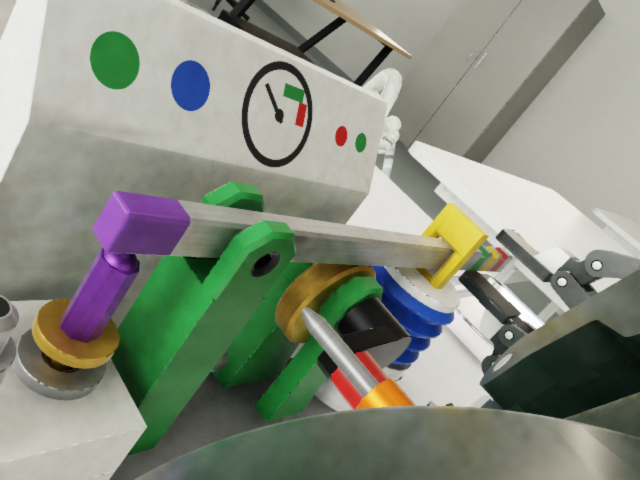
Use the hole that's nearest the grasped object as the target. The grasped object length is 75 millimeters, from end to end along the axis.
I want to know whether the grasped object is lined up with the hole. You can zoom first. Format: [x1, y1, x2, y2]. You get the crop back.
[200, 220, 380, 400]
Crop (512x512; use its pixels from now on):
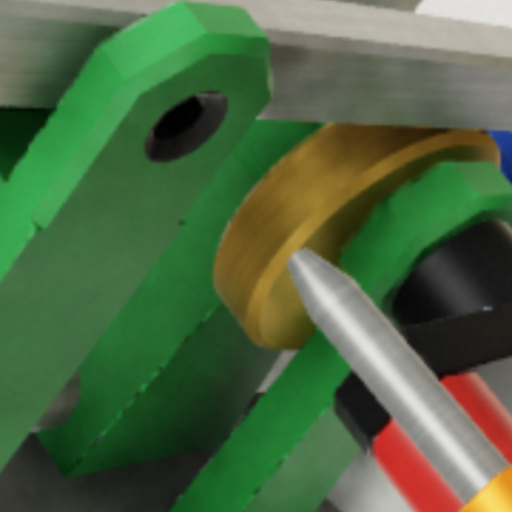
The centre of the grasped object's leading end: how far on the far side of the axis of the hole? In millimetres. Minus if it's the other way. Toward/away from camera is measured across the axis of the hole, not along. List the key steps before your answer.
Leading end at [297, 256], hole at [186, 127]
Gap along the axis ≈ 16.4 mm
Pushed straight in, it lands at [215, 150]
Its miss has a component of 36.1 px to the far side
Scale that way ≈ 4.44 px/mm
Offset = 36.1 / 4.44 = 8.1 mm
So: 8.1
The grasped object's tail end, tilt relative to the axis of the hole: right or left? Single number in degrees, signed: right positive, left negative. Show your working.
Leading end at [297, 256]
30 mm back along its center line: [476, 471]
If it were straight, that would be at [467, 477]
The difference has a component of 11.1 px right
At about 10.14 px/mm, that's 11.1 / 10.14 = 1.1 mm
Its tail end leans asin(1.1 / 30) = 2° that way, so its leading end points left
So: 2
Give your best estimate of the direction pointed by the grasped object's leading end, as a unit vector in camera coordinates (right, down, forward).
[-0.60, -0.66, 0.45]
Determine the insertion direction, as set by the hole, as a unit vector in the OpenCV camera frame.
[-0.57, -0.67, 0.47]
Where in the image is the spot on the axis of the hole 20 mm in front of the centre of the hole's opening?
[290, 262]
